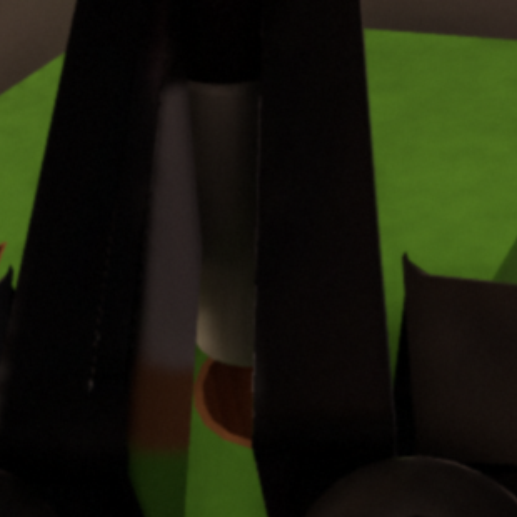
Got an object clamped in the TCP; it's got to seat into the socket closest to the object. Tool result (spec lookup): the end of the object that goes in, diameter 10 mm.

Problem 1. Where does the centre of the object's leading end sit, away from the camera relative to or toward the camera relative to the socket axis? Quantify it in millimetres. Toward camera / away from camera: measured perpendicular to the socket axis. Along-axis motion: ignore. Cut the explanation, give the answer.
toward, 1 mm
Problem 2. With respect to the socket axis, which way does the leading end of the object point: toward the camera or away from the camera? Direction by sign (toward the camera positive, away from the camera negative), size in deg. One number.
1
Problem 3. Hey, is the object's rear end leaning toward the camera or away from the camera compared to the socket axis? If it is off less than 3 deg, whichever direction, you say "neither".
neither
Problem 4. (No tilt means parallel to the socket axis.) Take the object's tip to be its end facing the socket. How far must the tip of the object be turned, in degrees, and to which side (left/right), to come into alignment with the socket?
7 degrees, right
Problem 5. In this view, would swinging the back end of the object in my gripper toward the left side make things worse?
No
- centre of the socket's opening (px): [287, 377]
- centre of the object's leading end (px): [251, 332]
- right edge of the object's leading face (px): [310, 325]
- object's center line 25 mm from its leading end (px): [235, 58]
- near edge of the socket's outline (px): [301, 440]
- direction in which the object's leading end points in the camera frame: [0.05, 0.93, 0.36]
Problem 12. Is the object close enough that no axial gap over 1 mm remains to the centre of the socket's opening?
no
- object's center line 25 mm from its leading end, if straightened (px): [194, 67]
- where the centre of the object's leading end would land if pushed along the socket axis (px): [264, 394]
